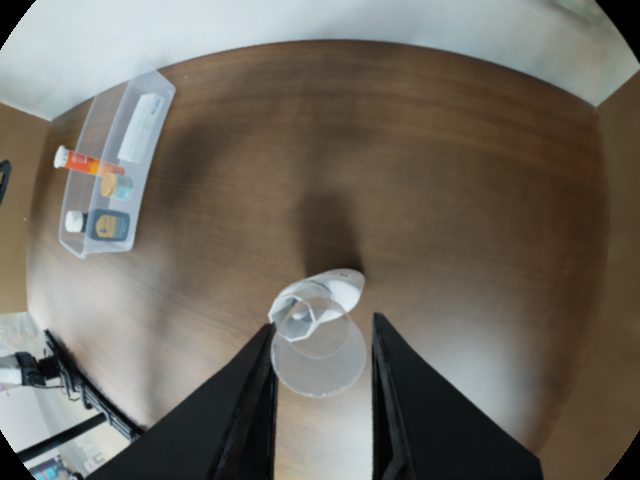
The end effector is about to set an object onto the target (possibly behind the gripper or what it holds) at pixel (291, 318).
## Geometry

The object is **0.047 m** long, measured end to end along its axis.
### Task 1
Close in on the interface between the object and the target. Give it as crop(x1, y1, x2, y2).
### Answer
crop(230, 250, 420, 440)
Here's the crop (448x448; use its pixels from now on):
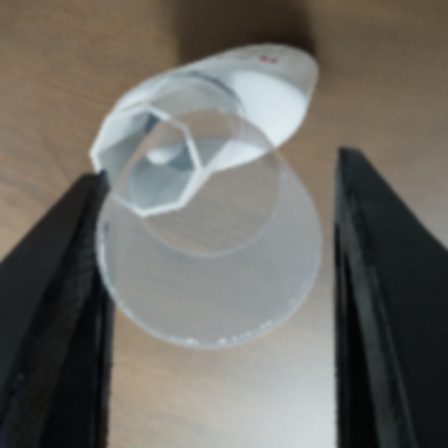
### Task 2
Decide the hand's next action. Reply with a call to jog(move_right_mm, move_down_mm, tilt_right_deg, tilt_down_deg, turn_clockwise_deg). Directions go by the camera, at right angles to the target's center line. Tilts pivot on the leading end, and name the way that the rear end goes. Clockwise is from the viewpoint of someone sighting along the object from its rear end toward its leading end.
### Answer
jog(-15.4, -2.3, -14, 6, 0)
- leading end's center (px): (206, 184)
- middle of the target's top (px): (144, 161)
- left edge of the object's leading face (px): (129, 181)
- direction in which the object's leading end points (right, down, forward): [-0.01, 0.15, 0.99]
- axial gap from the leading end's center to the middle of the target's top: 6.1 mm
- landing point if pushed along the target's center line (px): (213, 176)
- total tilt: 15°
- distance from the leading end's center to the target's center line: 15.6 mm
